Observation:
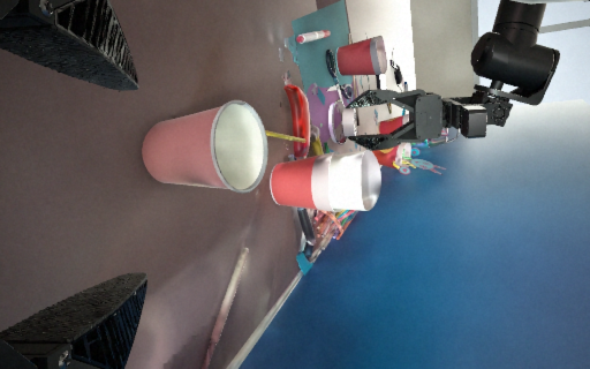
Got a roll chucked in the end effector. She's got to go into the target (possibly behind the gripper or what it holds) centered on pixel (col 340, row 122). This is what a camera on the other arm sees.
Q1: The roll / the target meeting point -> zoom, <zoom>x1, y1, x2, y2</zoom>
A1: <zoom>300, 40, 420, 160</zoom>
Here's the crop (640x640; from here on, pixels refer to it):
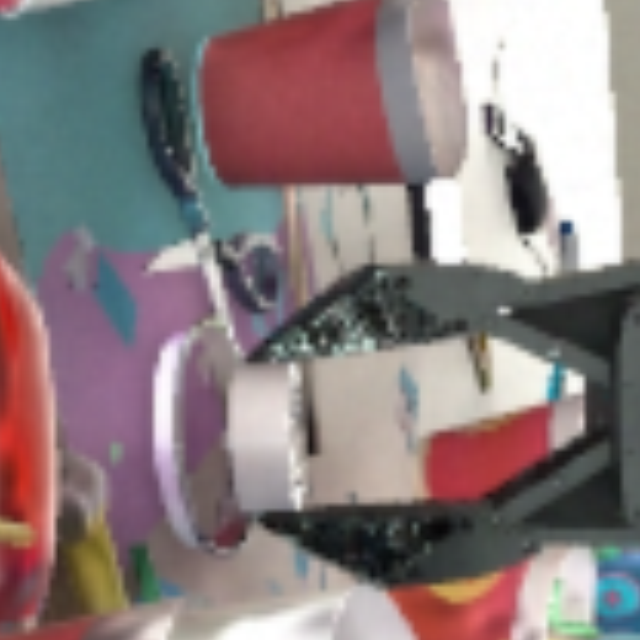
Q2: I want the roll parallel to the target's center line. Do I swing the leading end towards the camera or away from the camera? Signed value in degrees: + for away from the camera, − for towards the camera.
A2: +11
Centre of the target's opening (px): (220, 439)
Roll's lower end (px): (238, 439)
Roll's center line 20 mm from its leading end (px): (295, 436)
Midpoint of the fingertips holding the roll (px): (242, 441)
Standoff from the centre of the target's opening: 5.6 mm
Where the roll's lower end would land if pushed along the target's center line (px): (224, 440)
